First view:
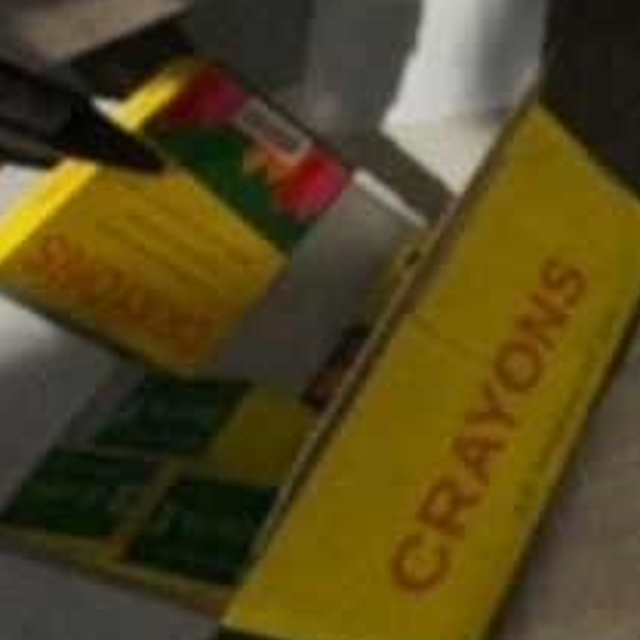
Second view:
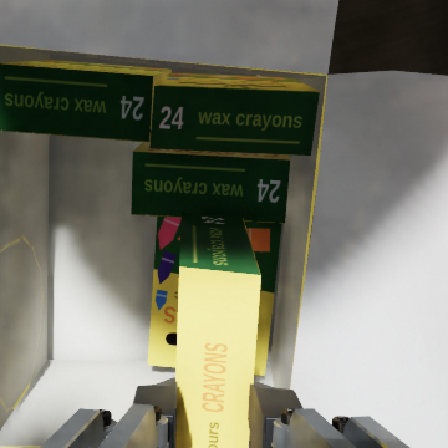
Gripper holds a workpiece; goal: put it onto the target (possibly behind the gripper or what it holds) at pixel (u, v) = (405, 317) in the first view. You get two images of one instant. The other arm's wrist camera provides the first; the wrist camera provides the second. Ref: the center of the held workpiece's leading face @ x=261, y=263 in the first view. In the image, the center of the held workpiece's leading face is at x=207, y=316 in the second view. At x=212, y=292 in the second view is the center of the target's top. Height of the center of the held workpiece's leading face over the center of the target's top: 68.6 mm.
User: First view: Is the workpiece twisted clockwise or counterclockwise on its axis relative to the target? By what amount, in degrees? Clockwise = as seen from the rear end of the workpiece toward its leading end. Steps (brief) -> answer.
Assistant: Across its leading end, its midline runs from x=166, y=376 to x=340, y=168
Matched to the target, that would run from x=163, y=376 to x=344, y=167
So it's rolled about 2° counterclockwise
Answer: 2 degrees counterclockwise
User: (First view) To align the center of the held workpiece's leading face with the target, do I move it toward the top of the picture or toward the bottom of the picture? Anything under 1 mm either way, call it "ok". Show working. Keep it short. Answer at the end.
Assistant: Leading end at x=261, y=263, target at x=405, y=317
Gap along the axis ≈ 68.6 mm
Pushed straight on, it lands at x=396, y=342
Its miss has a component of 26.7 px toward the bottom of the picture
Scale that way ≈ 2.57 px/mm
Offset = 26.7 / 2.57 = 10.4 mm
Answer: Up
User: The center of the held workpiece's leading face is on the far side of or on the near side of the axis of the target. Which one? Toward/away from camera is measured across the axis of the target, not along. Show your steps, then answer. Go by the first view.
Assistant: The first view: leading end at x=261, y=263, target at x=405, y=317
The second view: leading end at x=207, y=316, target at x=212, y=292
Let g be the gap along the axis, d the offset away from the first view's camera, and s the offset downward in the first view
s ≈ 10.4 mm
In the first view it looks 54.2 mm out along the axis: 0.84 g + 0.53 d - 0.01 s = 54.2
In the second view it looks -2.6 mm across the axis (right is positive): 0.93 d + 0.36 s = -2.6
Solving: g = 69.0 mm, d = -6.8 mm
Answer: Near side
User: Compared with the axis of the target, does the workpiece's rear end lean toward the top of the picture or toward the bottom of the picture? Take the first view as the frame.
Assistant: Up
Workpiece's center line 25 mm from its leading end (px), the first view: x=206, y=225
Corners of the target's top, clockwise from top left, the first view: x=415, y=227, x=514, y=228, x=394, y=427, x=289, y=413
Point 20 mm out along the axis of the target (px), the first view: x=371, y=296
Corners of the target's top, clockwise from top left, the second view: x=157, y=204, x=283, y=215, x=264, y=375, x=146, y=364
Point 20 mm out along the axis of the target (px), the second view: x=212, y=304
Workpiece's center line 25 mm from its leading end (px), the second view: x=206, y=342
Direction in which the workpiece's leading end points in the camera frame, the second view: [0.05, -0.28, 0.96]
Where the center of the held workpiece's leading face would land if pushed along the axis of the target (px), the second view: x=207, y=271
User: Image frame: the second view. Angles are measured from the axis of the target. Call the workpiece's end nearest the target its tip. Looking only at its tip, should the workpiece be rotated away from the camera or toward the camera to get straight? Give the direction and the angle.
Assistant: Away from the camera, 3°
